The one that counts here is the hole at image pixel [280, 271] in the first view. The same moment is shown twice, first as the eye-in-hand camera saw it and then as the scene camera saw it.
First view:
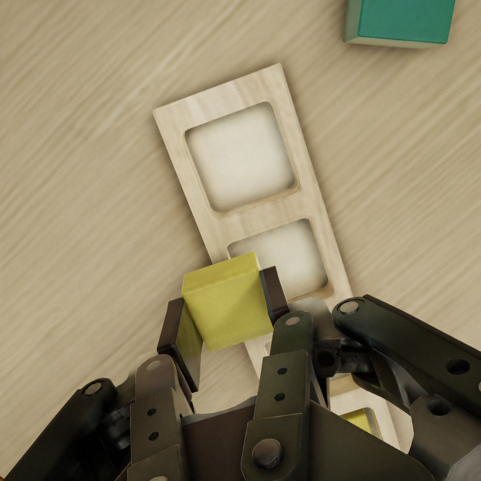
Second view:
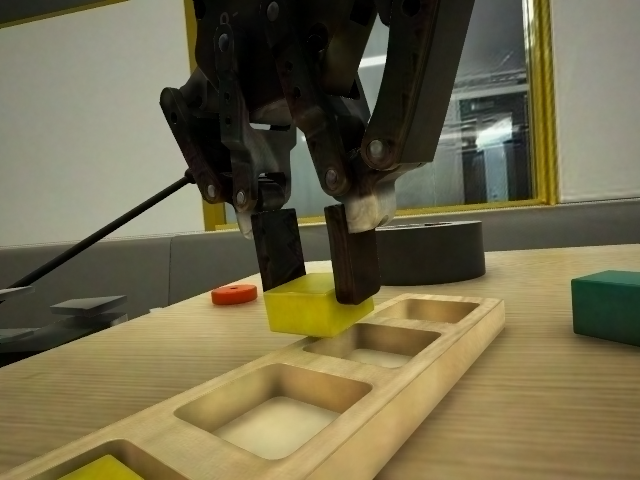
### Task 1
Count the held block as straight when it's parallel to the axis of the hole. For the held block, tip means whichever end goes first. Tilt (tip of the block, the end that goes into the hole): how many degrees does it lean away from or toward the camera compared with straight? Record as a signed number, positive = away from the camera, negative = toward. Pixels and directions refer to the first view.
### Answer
-6°
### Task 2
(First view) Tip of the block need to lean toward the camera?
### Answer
No
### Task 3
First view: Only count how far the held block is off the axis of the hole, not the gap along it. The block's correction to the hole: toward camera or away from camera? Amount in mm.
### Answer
Toward camera, 3.5 mm.
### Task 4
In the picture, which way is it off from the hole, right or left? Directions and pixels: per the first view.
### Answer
left
